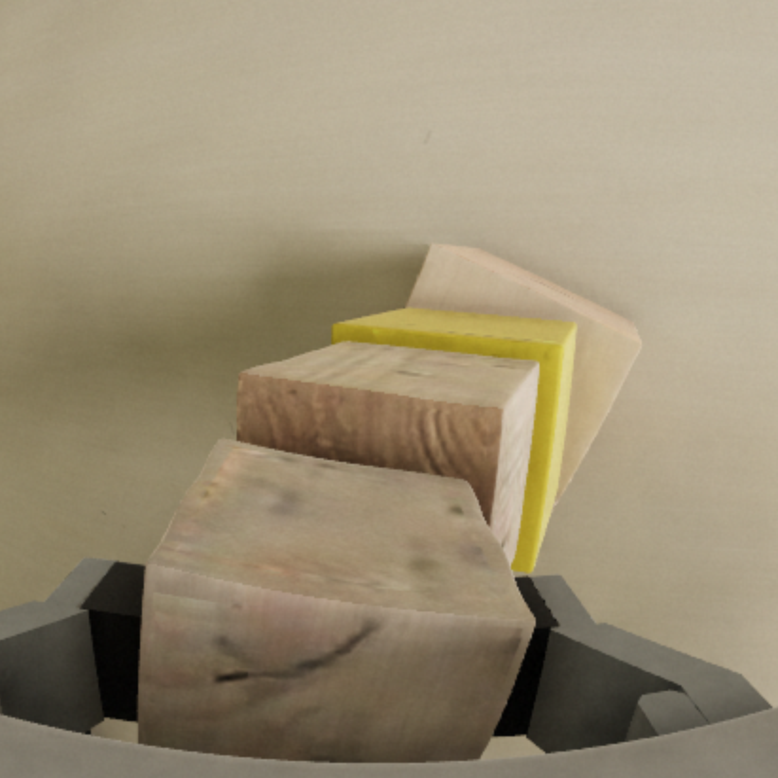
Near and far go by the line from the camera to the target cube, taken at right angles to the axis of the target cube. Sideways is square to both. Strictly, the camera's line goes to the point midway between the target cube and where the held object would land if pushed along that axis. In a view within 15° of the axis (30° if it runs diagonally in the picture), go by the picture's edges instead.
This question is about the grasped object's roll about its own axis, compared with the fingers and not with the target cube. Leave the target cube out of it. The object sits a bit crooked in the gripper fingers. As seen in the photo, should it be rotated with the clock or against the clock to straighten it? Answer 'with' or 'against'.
against
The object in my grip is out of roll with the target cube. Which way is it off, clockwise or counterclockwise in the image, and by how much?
Clockwise, by 8°.
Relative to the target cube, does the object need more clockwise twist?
No.
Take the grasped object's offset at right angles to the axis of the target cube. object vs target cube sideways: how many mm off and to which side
2.5 mm, right
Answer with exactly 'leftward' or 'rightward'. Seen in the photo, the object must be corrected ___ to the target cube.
leftward
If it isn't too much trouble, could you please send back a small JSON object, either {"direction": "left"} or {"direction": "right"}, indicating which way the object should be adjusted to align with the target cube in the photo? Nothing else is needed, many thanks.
{"direction": "left"}
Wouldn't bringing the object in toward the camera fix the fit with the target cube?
Yes
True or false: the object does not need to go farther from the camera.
True
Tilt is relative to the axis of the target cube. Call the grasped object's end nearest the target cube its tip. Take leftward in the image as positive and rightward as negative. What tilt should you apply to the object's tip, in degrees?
-20°
